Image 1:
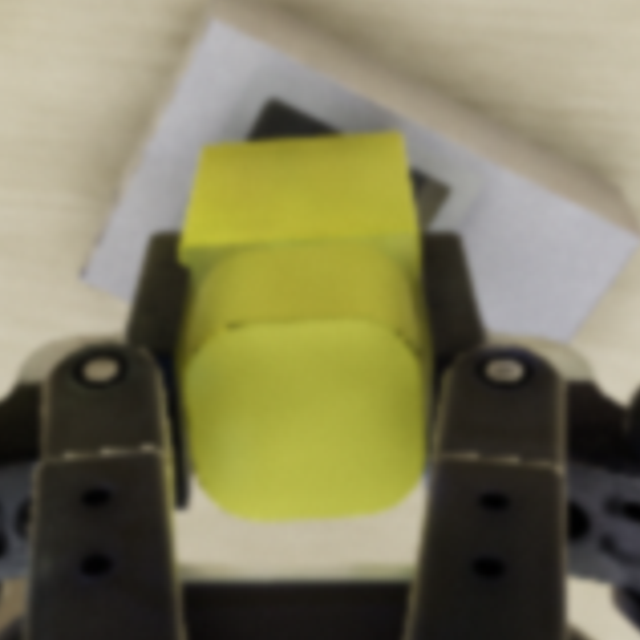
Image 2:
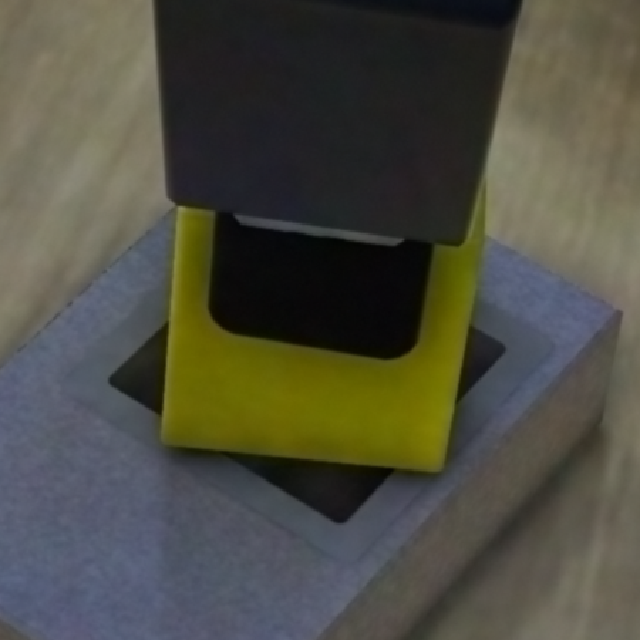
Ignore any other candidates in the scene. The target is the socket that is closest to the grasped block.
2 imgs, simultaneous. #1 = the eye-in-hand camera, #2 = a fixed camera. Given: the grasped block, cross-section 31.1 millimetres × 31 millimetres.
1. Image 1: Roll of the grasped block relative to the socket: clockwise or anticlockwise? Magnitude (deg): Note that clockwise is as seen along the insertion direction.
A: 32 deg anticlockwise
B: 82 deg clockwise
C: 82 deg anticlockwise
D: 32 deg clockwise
A
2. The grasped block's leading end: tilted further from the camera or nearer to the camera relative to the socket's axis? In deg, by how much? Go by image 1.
further, 2 deg
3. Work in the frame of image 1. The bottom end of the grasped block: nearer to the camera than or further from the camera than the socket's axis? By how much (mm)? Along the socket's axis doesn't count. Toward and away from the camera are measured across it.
0 mm
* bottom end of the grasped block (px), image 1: [309, 230]
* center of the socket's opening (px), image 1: [313, 226]
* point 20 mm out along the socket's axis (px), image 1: [313, 284]
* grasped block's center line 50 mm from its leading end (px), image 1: [307, 391]
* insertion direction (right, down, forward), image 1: [0.01, -0.47, 0.88]
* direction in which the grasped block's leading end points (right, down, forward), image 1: [0.01, -0.44, 0.90]
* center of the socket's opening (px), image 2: [309, 364]
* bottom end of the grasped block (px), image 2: [311, 351]
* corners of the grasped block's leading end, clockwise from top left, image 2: [185, 235], [453, 263], [443, 473], [159, 444]
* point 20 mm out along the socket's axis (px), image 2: [319, 244]
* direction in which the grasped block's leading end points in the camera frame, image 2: [-0.10, 0.66, 0.75]
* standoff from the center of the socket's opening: 1 mm
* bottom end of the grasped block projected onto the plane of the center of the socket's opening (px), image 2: [310, 359]
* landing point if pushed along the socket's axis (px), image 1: [309, 226]
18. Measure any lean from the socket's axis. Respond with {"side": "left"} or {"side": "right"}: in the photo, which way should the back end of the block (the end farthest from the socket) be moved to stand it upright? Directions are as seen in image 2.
{"side": "left"}
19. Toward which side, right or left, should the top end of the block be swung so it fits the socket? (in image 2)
left
